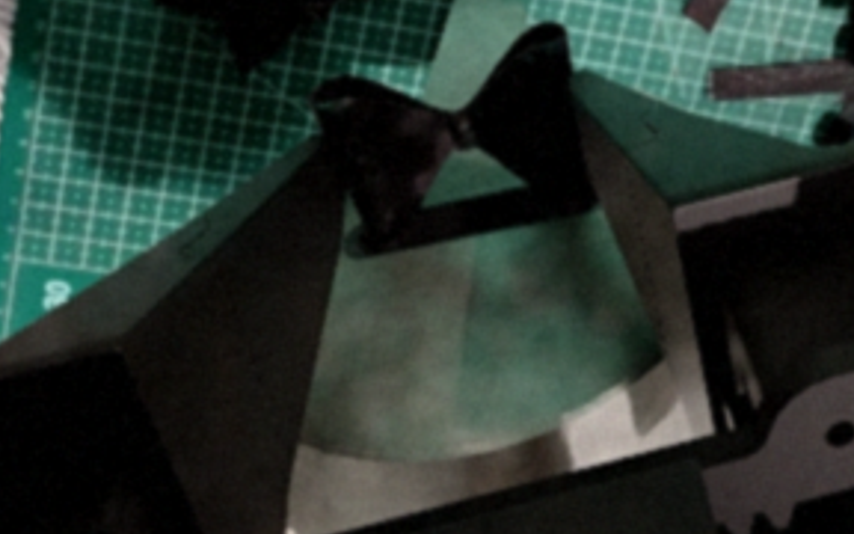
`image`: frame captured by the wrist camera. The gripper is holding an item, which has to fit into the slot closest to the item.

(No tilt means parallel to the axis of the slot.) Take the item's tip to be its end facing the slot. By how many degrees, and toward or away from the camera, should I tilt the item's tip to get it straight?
4.0 degrees, toward the camera.
